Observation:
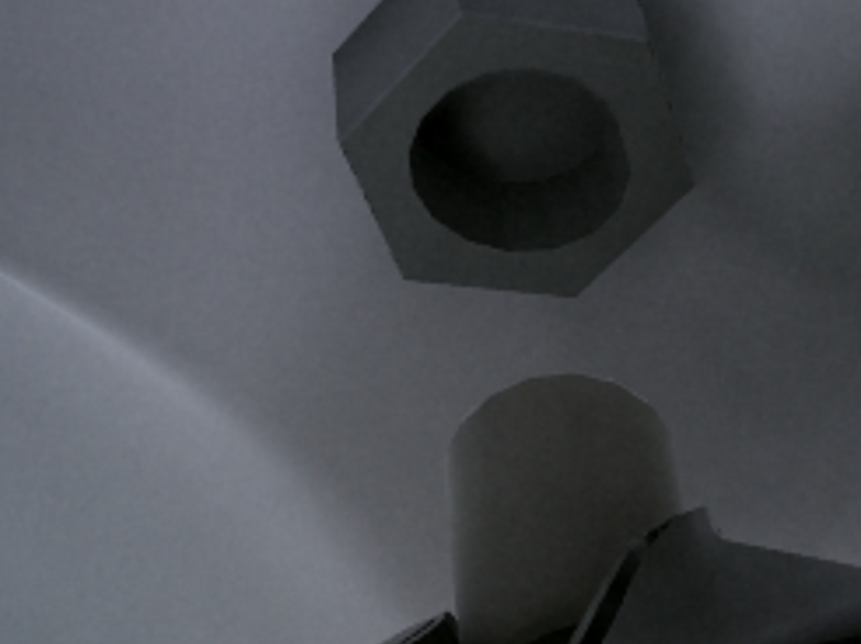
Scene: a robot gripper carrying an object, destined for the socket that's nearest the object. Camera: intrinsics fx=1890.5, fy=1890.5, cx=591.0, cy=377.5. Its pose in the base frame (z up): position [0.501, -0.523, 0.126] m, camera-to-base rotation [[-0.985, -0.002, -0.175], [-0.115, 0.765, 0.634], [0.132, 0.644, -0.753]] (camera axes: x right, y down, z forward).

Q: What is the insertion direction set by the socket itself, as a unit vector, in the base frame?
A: [0.00, 0.00, -1.00]
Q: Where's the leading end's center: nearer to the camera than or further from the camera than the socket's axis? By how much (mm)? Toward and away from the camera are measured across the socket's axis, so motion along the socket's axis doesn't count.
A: 12 mm further
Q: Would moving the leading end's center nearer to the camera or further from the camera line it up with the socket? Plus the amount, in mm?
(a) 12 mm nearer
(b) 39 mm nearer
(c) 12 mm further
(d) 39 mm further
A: a
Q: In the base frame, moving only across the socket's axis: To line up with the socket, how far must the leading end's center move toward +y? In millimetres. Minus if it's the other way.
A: -12
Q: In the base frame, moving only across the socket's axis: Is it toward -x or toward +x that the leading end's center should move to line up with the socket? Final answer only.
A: +x
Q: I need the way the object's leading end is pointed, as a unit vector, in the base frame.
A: [0.00, -0.01, -1.00]
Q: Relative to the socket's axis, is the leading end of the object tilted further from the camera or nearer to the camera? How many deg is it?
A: 1 deg nearer
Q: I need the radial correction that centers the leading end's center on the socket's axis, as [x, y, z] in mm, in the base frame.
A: [1.5, -12.2, 0.0]
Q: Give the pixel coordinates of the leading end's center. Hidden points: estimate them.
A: (561, 452)
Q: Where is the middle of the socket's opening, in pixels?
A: (522, 165)
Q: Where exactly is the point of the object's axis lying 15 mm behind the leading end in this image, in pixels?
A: (579, 557)
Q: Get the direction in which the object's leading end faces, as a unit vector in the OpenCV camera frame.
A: [-0.13, -0.65, 0.74]
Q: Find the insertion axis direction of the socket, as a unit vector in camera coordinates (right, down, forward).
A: [-0.13, -0.64, 0.75]
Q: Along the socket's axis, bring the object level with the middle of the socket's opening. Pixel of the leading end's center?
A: (525, 253)
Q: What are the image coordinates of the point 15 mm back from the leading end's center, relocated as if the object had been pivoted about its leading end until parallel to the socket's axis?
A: (579, 556)
